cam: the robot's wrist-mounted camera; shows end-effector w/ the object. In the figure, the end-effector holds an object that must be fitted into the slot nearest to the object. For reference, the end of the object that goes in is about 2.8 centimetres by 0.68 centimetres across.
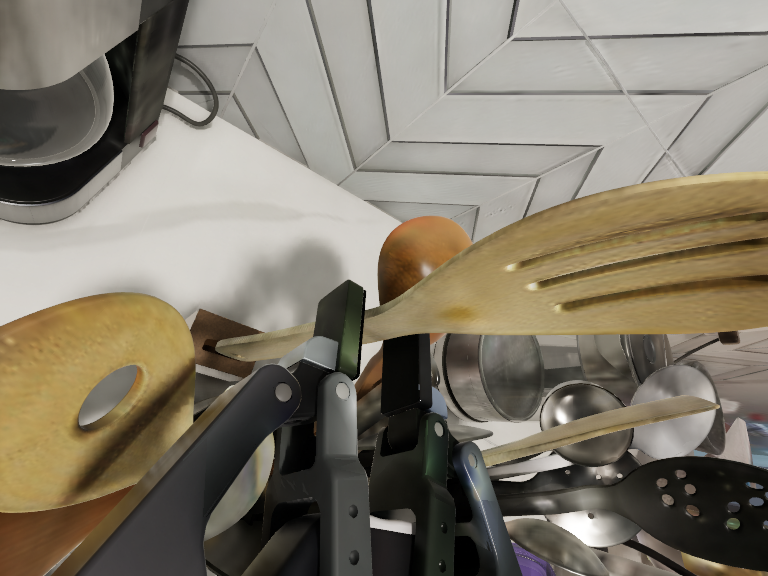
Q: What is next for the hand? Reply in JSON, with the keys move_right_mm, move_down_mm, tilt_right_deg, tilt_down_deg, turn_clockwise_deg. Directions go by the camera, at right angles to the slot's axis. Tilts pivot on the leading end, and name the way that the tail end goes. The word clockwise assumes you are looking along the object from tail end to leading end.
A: {"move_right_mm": 2.3, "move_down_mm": -4.4, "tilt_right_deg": -4, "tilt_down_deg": 0, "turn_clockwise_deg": -3}
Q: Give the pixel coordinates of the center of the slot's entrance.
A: (224, 349)
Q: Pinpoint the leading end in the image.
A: (228, 352)
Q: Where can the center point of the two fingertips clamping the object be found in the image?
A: (376, 313)
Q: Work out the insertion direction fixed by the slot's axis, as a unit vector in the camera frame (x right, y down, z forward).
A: [-0.61, 0.22, 0.76]
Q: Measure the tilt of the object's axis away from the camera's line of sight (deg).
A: 19
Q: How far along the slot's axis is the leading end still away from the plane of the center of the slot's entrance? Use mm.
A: Unclear from this far: about 6 to 40 mm. A closer look would settle it.
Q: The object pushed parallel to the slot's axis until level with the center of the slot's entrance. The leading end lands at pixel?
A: (220, 354)
